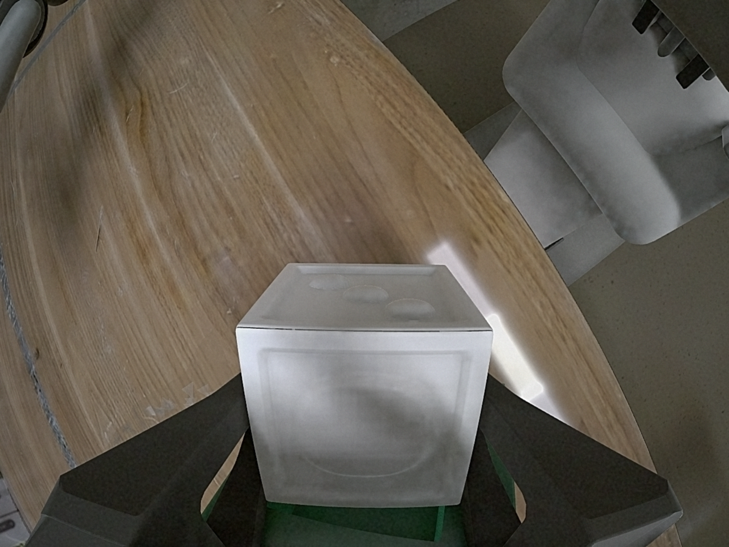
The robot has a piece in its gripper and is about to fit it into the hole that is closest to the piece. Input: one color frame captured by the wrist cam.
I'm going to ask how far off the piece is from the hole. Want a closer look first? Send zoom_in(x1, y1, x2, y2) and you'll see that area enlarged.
zoom_in(150, 147, 550, 547)
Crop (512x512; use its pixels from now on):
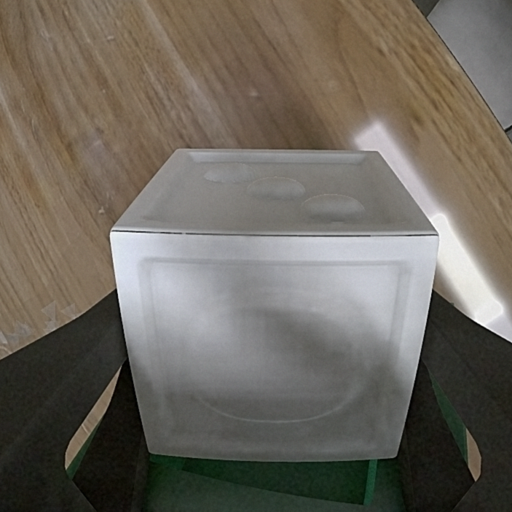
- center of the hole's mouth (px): (276, 400)
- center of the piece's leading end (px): (274, 382)
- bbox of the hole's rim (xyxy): [135, 320, 388, 505]
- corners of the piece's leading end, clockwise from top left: (187, 320), (364, 323), (398, 459), (147, 455)
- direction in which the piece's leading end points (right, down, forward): [-0.01, 0.96, 0.27]
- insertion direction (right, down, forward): [0.01, 0.94, 0.35]
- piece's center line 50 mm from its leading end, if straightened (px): (272, 204)
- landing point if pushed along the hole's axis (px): (274, 400)
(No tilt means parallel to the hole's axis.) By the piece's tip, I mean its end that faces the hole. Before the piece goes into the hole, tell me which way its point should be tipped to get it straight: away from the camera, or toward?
Away
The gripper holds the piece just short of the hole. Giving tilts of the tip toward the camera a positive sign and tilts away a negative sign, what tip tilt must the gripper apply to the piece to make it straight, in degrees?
-4.8°
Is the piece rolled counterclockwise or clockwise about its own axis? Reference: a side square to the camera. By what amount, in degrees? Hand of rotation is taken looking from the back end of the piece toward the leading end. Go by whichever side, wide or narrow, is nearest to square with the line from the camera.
clockwise, 0.5°
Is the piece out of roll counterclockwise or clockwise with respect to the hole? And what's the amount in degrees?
counterclockwise, 12.7°
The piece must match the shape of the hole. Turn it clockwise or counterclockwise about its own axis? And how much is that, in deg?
clockwise, 12.7°
